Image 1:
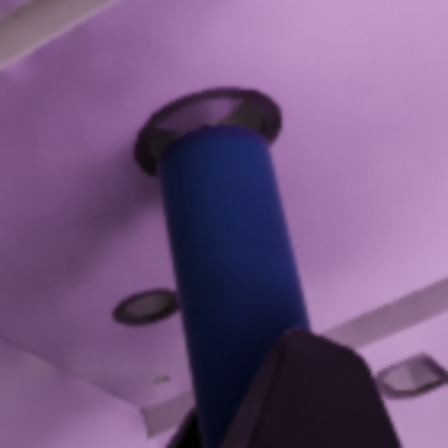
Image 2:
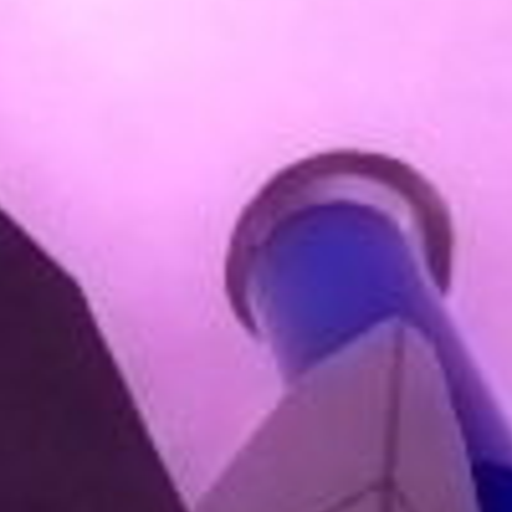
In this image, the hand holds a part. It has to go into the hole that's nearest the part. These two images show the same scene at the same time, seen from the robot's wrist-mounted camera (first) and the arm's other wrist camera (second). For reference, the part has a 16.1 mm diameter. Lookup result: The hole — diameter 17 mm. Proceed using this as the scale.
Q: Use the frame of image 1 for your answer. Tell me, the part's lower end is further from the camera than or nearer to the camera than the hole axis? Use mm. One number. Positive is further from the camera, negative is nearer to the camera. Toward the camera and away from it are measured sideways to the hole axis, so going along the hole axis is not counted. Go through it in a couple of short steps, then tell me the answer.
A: Image 1: leading end at x=212, y=156, hole at x=207, y=136
Image 2: leading end at x=332, y=279, hole at x=340, y=262
Let g be the gap along the axis, d the offset away from image 1's camera, and s the offset to the right in image 1
s ≈ -0.1 mm
In image 1 it looks 2.9 mm out along the axis: 0.82 g + 0.57 d = 2.9
In image 2 it looks -1.5 mm across the axis (right is positive): 0.77 d + 0.64 s = -1.5
Solving: g = 4.8 mm, d = -1.9 mm
Answer: -1.9
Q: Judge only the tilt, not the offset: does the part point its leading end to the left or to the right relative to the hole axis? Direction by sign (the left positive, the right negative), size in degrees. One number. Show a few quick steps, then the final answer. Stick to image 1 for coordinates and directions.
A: Leading end at x=212, y=156
30 mm back along its center line: x=250, y=349
If it were straight, that would be at x=270, y=345
The difference has a component of 20.5 px to the left
At about 7.96 px/mm, that's 20.5 / 7.96 = 2.6 mm
Its rear end leans asin(2.6 / 30) = 5° that way, so its leading end points to the right
Answer: -5
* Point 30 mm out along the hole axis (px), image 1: x=263, y=318
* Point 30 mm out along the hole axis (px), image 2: x=422, y=384
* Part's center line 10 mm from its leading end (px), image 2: x=354, y=327
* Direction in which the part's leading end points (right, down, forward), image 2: [-0.27, -0.29, 0.92]
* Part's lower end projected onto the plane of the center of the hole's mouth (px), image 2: x=321, y=262
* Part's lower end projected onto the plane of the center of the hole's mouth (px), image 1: x=204, y=130
